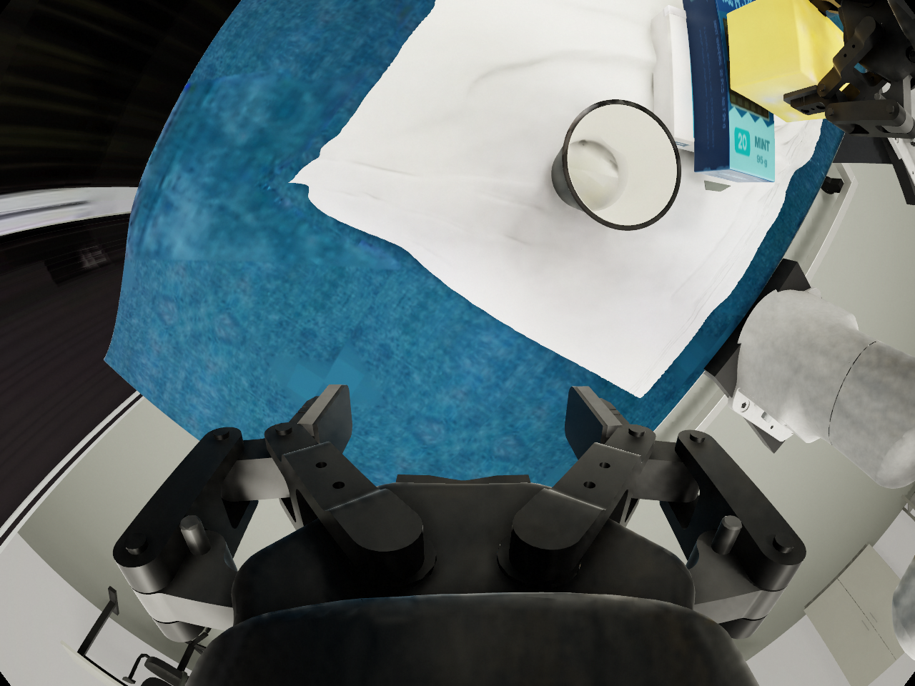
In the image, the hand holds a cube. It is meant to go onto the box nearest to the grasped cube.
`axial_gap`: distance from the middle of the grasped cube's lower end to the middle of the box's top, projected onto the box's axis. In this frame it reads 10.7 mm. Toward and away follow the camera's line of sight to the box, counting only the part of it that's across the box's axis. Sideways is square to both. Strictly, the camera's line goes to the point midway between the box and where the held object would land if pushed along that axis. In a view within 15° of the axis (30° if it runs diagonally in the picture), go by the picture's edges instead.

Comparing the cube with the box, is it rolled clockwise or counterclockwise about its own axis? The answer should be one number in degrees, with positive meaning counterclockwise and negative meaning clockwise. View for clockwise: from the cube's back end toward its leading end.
-5.7
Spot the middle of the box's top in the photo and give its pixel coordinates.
(748,67)
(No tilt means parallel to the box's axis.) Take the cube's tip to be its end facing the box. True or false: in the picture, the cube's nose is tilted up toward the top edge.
True
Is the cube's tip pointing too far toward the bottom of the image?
No
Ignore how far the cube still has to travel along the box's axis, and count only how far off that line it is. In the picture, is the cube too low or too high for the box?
It's too low in the picture.
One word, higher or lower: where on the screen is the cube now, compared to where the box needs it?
lower
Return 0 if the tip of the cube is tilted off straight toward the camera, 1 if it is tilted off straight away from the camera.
0
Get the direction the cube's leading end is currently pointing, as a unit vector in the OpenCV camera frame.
[-0.09, -0.32, 0.94]
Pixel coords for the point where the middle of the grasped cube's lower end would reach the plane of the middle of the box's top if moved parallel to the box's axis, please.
(751,71)
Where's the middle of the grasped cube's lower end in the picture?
(759,68)
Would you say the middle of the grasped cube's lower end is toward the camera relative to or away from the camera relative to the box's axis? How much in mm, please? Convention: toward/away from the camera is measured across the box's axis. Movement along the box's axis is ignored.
away, 0.2 mm
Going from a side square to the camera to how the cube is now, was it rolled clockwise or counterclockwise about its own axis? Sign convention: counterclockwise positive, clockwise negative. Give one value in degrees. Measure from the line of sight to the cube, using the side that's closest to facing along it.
-35.7
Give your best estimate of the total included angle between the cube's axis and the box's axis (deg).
4.8°
